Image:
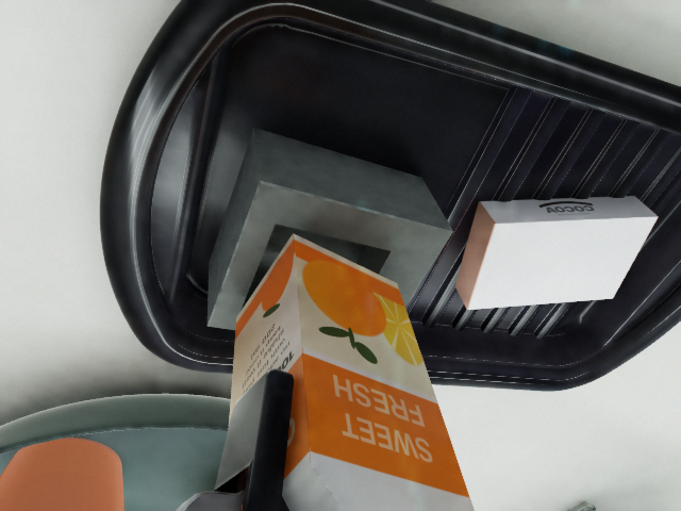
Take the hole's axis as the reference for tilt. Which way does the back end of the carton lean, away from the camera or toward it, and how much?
Toward the camera, 6 degrees.
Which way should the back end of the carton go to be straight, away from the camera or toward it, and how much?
Away from the camera, 6 degrees.
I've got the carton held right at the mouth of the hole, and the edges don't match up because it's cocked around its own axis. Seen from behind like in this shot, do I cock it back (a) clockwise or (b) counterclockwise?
b
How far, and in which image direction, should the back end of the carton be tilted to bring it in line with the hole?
3° to the right
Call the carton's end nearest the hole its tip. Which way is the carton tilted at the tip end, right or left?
Right
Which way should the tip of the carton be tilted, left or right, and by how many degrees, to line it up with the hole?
Left, 3 degrees
